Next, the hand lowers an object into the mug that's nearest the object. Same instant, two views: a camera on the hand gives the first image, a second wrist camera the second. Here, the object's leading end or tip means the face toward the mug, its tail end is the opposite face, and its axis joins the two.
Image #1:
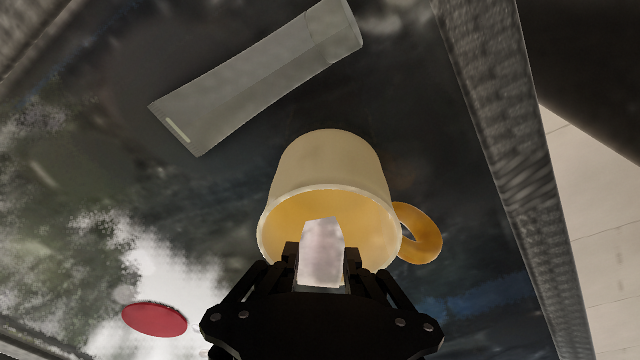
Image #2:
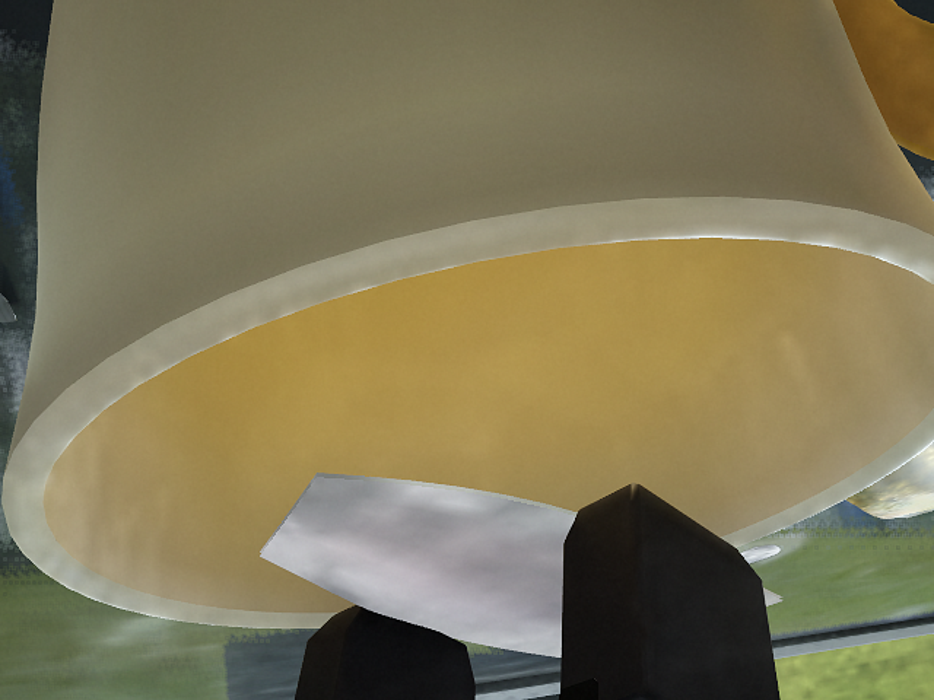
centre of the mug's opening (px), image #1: (328, 243)
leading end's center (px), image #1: (322, 246)
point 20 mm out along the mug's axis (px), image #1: (328, 269)
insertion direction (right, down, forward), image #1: [0.03, -0.58, 0.81]
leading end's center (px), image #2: (487, 548)
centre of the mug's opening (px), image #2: (516, 498)
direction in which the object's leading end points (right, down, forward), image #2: [-0.08, -0.84, 0.54]
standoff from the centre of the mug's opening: 4 mm
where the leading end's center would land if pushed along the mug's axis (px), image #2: (480, 510)
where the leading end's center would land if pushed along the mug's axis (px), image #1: (322, 241)

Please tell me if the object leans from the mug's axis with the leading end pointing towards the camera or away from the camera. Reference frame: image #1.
away

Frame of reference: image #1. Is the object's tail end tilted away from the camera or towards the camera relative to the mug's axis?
towards

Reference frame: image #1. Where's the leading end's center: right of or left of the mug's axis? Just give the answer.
left

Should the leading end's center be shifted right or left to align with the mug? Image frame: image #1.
right

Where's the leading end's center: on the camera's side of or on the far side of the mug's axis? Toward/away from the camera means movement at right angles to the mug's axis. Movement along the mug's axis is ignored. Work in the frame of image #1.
camera's side

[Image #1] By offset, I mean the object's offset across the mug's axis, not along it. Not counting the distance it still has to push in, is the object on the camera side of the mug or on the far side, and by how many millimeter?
On the camera side, 1 mm.

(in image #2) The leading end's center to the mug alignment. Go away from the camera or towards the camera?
towards

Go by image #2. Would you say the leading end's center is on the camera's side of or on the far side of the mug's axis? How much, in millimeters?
2 mm to the far side
